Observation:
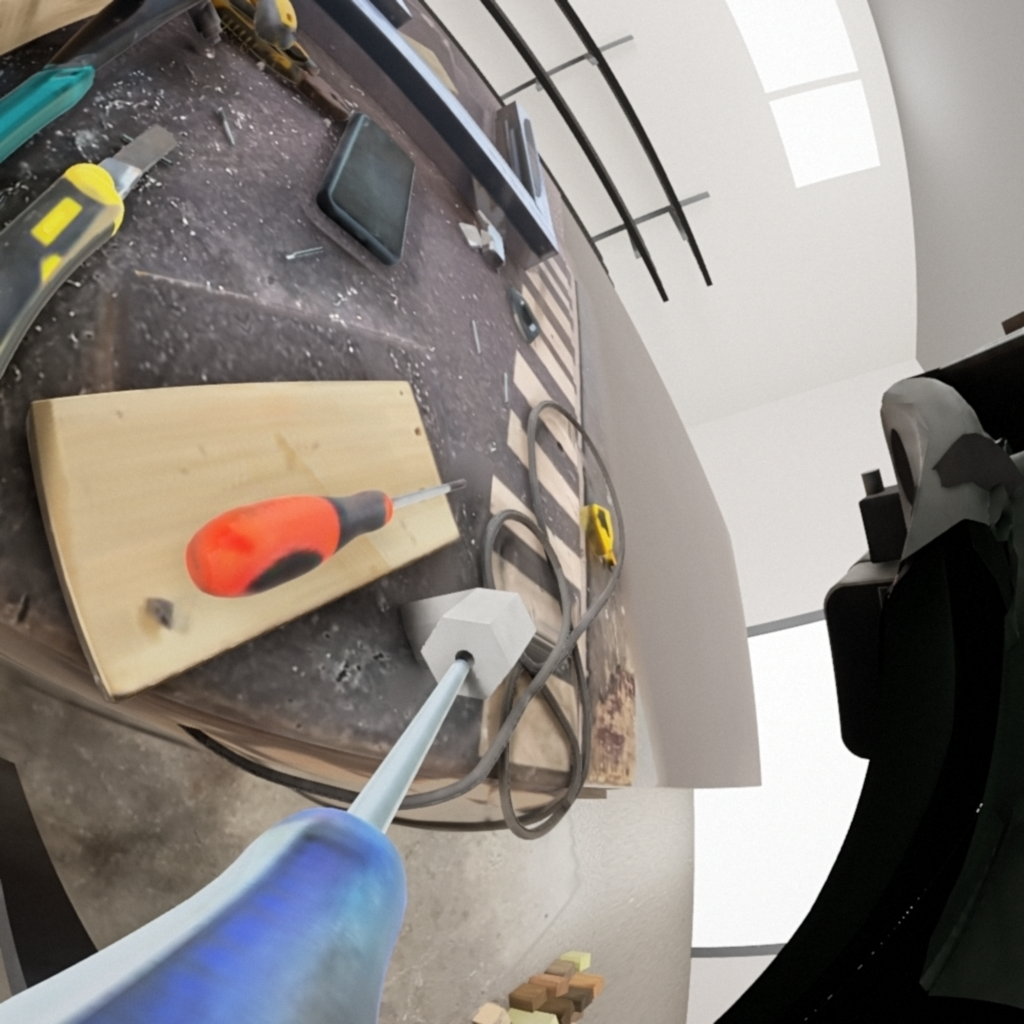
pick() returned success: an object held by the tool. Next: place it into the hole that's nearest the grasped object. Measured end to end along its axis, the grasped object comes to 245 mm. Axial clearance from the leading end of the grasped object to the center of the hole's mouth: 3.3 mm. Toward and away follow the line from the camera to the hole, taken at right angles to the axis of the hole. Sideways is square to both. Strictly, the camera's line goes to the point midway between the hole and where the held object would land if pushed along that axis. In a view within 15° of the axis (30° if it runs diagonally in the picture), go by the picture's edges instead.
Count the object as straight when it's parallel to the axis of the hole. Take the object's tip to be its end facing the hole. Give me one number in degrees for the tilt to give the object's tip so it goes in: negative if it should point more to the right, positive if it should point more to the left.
-4°
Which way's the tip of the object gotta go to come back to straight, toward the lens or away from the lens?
Toward
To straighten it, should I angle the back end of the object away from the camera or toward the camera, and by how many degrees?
Away from the camera, 16 degrees
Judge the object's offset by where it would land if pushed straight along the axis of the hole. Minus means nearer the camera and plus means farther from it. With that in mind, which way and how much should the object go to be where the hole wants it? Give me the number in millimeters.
-1.9 mm
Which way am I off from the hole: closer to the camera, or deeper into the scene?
Deeper into the scene.
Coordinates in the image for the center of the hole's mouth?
[464, 659]
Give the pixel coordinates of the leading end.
[461, 666]
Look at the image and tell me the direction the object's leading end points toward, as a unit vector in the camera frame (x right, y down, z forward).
[0.03, 0.06, 1.00]
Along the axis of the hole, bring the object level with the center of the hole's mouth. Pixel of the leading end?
[463, 663]
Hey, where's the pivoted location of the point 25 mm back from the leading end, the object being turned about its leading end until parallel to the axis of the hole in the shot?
[437, 693]
